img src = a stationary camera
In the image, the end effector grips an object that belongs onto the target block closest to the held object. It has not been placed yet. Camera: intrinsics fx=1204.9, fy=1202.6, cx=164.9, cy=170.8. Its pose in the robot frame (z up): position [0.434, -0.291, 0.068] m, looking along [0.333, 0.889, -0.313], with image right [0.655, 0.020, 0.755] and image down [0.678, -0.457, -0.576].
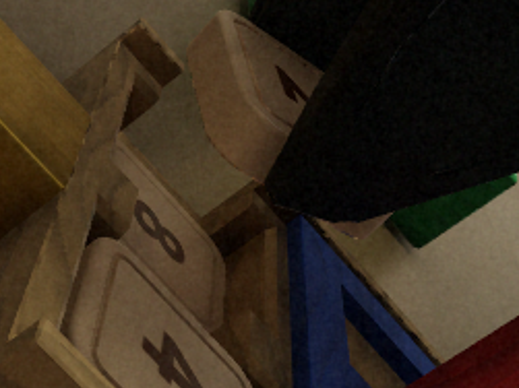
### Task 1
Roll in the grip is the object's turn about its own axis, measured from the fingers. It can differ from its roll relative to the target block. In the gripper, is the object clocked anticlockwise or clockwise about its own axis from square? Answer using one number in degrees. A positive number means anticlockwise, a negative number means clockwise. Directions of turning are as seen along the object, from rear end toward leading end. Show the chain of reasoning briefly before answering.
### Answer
Across its leading end, its midline runs from x=192, y=90 to x=349, y=188
Square in the fingers, that would run from x=191, y=88 to x=350, y=191
So it's rolled about 2° anticlockwise
Final answer: +2
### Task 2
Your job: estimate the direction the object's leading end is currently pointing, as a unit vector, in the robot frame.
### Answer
[0.19, 0.04, -0.98]
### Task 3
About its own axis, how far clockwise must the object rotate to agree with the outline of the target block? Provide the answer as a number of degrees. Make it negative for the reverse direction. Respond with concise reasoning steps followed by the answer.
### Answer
Across its leading end, its midline runs from x=192, y=90 to x=349, y=188
Matched to the target block, that would run from x=191, y=76 to x=353, y=204
So it's rolled about 16° anticlockwise
Final answer: +16
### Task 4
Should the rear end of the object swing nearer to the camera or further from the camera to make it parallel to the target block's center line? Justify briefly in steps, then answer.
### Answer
Leading end at x=273, y=141
10 mm back along its center line: x=324, y=88
If it were straight, that would be at x=334, y=96
The difference has a component of 1.5 px nearer to the camera
At about 1.34 px/mm, that's 1.5 / 1.34 = 1.1 mm
Its rear end leans asin(1.1 / 10) = 6° that way, so its leading end points further from the camera
Final answer: further
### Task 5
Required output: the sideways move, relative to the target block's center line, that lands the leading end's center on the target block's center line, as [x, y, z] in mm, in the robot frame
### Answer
[0.1, -1.7, 0.0]
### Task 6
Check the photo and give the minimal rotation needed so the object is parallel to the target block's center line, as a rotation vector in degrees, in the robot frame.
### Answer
[-2, 11, 0]
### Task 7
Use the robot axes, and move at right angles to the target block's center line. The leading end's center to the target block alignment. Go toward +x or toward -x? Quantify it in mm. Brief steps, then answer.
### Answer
Move toward the bottom of the picture ≈ 0.7 mm, along [0.92, -0.39, 0.00]
Move further from the camera ≈ -1.5 mm, along [0.39, 0.92, 0.00]
x: 0.7 × 0.92 + -1.5 × 0.39 = 0.1 mm
Final answer: +x, 0.1 mm
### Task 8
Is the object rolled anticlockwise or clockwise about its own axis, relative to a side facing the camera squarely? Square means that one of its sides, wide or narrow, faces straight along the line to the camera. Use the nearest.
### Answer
anticlockwise
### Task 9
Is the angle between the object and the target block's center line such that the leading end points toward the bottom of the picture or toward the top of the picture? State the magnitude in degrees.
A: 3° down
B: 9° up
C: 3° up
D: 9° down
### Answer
D
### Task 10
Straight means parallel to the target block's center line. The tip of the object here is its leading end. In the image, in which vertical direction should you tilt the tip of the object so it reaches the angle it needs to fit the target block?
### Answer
Up
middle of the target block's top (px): x=160, y=232
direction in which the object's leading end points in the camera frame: [-0.62, 0.67, 0.41]
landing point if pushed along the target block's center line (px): x=160, y=225
